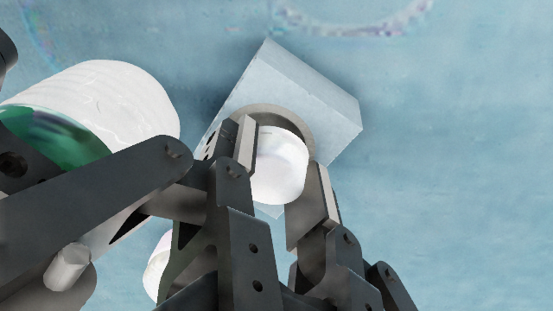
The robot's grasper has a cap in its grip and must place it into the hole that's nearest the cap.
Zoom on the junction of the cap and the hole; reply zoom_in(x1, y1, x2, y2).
zoom_in(210, 70, 380, 240)
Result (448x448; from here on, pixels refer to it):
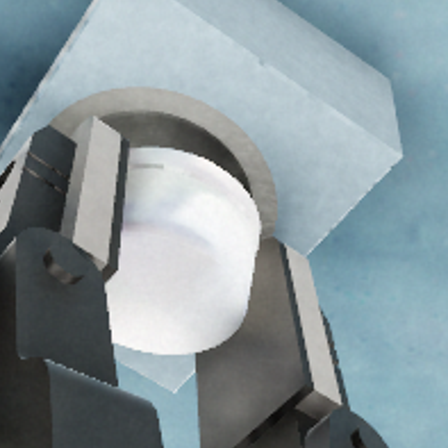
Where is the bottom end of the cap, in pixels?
(170, 211)
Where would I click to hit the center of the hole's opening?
(150, 202)
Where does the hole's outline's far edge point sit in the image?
(131, 282)
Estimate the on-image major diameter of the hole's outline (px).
207 px
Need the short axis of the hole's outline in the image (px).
170 px
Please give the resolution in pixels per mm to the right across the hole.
5.8
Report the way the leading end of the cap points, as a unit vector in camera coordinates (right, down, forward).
[0.18, -0.71, 0.69]
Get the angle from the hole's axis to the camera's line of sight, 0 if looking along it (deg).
33.3°
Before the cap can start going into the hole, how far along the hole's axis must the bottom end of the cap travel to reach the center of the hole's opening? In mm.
4.7 mm
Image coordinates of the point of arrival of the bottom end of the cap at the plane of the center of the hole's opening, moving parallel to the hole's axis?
(174, 197)
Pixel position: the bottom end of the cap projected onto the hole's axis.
(146, 217)
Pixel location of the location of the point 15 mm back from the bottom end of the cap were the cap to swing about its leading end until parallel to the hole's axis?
(158, 264)
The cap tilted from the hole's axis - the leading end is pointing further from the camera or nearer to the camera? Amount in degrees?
Nearer, 12.4°
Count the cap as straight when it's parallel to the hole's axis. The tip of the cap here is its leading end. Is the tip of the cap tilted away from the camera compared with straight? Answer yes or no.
no
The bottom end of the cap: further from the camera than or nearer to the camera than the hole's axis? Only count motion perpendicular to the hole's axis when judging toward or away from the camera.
Nearer
